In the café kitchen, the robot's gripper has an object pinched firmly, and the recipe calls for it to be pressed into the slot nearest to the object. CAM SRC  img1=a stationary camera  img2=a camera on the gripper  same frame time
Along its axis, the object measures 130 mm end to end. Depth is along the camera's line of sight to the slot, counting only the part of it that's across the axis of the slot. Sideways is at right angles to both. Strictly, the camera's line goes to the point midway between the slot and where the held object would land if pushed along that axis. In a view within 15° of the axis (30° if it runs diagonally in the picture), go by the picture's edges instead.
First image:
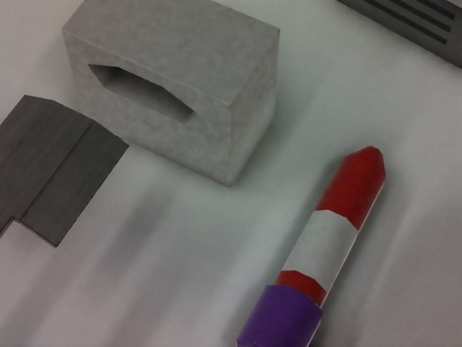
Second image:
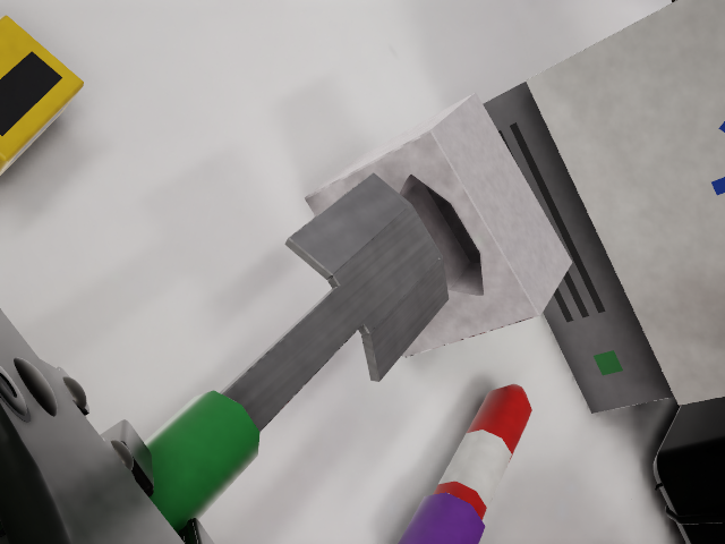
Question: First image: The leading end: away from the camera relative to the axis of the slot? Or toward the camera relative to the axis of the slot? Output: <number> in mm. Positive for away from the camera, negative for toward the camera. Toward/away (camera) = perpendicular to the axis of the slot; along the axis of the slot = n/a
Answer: -1.4
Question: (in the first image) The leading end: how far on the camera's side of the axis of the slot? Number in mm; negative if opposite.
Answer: 1.4
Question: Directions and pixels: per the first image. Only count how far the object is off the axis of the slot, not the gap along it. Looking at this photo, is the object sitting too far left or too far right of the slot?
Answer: It's sitting too far left.
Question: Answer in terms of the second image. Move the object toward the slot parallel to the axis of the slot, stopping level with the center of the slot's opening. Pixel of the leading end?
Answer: (442, 203)
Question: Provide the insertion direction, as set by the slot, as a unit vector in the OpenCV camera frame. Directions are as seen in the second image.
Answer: [0.47, -0.47, 0.75]
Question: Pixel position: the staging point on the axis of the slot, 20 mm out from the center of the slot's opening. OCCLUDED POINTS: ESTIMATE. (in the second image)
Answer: (412, 271)
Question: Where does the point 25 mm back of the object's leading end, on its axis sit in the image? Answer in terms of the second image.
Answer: (359, 285)
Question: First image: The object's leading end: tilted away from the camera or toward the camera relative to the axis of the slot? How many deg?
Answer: 1° toward
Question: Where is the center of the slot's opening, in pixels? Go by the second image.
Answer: (443, 237)
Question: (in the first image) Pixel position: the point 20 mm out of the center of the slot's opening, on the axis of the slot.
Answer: (108, 139)
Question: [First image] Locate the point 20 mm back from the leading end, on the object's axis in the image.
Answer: (38, 172)
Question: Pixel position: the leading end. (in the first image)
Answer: (77, 122)
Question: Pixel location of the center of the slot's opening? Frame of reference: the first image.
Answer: (142, 91)
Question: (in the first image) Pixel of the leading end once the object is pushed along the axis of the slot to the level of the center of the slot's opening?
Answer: (115, 69)
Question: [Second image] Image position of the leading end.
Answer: (407, 238)
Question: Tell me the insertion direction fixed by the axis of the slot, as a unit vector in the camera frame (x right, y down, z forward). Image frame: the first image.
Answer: [0.47, -0.76, 0.45]
